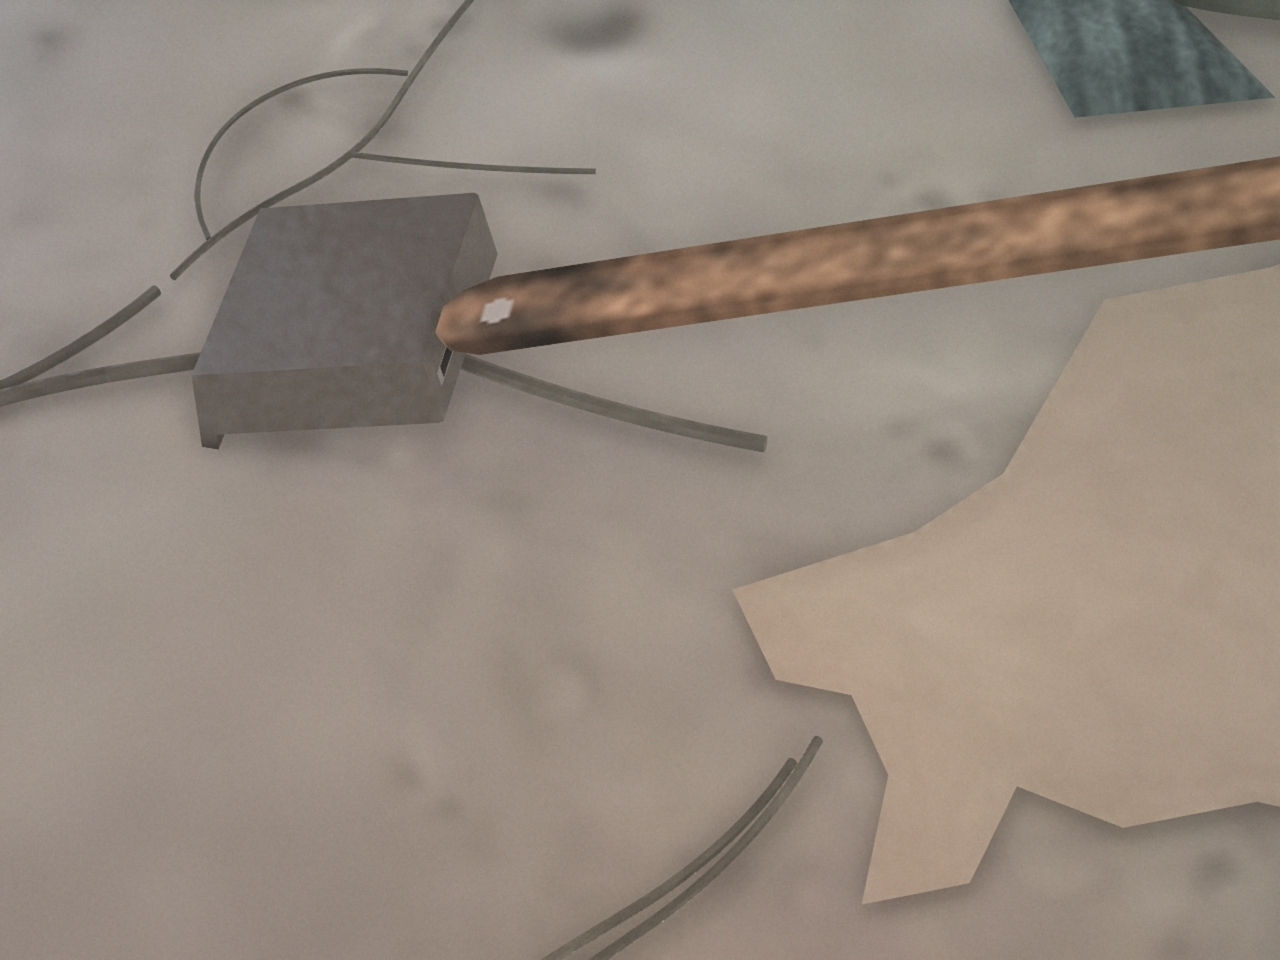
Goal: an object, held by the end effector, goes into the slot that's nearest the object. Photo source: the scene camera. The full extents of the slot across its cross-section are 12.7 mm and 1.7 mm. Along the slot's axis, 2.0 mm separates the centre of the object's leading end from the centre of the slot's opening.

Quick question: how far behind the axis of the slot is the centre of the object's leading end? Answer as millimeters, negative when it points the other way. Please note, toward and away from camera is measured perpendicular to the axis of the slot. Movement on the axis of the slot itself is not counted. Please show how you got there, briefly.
Leading end at (441, 322), slot at (453, 336)
Gap along the axis ≈ 2.0 mm
Pushed straight in, it lands at (424, 323)
Its miss has a component of 28.5 px toward the viewer
Scale that way ≈ 2.92 px/mm
Offset = 28.5 / 2.92 = 9.8 mm
Answer: -9.8

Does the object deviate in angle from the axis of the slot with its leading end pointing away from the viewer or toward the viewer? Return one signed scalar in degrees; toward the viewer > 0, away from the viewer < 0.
-5

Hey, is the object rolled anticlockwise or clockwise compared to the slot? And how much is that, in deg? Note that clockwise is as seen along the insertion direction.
Anticlockwise, 2°

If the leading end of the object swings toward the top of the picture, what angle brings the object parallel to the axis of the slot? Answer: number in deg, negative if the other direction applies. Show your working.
Leading end at (441, 322)
50 mm back along its center line: (856, 260)
If it were straight, that would be at (868, 295)
The difference has a component of 35.7 px toward the top of the picture
At about 9.16 px/mm, that's 35.7 / 9.16 = 3.9 mm
Its tail end leans asin(3.9 / 50) = 4° that way, so its leading end points toward the bottom of the picture
Answer: +4

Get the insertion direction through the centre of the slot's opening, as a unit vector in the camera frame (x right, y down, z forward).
[-0.96, 0.04, 0.28]

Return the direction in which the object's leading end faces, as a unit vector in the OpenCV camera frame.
[-0.92, 0.12, 0.36]
